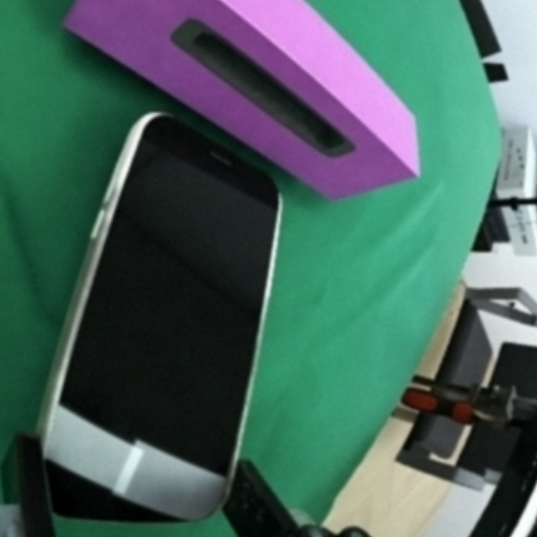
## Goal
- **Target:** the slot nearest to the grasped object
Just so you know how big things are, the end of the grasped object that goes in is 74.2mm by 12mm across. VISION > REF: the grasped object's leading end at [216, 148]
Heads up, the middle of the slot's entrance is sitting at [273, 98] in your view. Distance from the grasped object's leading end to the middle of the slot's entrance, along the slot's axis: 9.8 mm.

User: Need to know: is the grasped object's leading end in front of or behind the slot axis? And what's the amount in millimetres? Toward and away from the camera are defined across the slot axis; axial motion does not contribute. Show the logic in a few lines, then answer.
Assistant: Leading end at [216, 148], slot at [273, 98]
Gap along the axis ≈ 9.8 mm
Pushed straight in, it lands at [221, 129]
Its miss has a component of 41.1 px away from the viewer
Scale that way ≈ 1.49 px/mm
Offset = 41.1 / 1.49 = 27.6 mm
So: 27.6 mm behind
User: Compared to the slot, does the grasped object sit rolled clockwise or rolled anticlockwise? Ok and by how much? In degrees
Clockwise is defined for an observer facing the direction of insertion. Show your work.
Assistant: Across its leading end, its midline runs from [159, 113] to [266, 178]
Matched to the slot, that would run from [160, 113] to [265, 179]
So it's rolled about 1° anticlockwise
So: 1° anticlockwise
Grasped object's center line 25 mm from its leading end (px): [203, 201]
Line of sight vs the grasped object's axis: 58°
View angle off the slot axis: 50°
